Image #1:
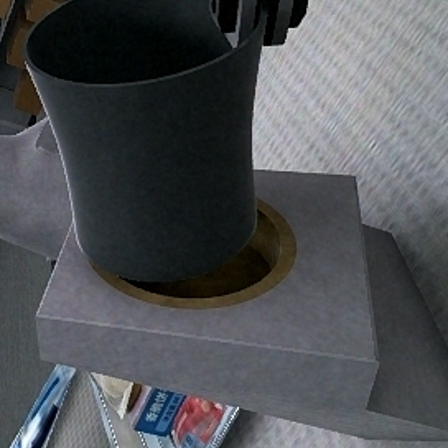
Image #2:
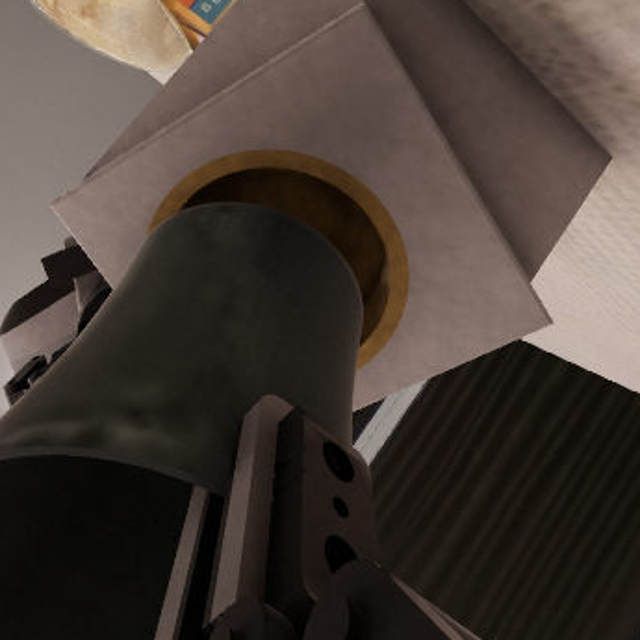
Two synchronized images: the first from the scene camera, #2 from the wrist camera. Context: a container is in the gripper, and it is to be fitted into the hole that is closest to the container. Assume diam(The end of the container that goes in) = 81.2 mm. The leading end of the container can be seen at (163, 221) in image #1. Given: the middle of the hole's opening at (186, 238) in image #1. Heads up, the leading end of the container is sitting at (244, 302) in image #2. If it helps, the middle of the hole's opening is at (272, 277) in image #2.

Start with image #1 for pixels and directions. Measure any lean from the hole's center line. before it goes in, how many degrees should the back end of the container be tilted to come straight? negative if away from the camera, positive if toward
-4°
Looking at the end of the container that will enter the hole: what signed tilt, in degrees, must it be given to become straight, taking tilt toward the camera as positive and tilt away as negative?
4°
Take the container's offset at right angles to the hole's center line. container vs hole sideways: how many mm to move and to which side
11 mm, right
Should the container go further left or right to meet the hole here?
right
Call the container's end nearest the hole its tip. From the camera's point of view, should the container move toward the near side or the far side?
Toward the near side.
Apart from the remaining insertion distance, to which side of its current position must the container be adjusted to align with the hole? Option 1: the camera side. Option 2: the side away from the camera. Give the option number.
1
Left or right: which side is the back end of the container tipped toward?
Left
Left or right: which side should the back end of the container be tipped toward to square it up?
Right
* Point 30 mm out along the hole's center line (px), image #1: (189, 183)
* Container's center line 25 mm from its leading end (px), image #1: (158, 178)
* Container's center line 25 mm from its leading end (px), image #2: (227, 355)
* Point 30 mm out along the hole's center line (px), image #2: (260, 327)
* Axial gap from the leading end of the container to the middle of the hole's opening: 8 mm
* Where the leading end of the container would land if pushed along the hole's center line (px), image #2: (248, 290)
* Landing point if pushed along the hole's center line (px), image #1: (163, 235)
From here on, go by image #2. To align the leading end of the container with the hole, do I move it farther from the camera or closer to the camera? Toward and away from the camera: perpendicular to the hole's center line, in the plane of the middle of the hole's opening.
Closer
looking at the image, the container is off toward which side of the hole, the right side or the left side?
the left side
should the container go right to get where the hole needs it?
yes
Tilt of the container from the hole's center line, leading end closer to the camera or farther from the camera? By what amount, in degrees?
8 degrees closer
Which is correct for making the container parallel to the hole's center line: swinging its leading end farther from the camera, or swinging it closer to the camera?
Farther
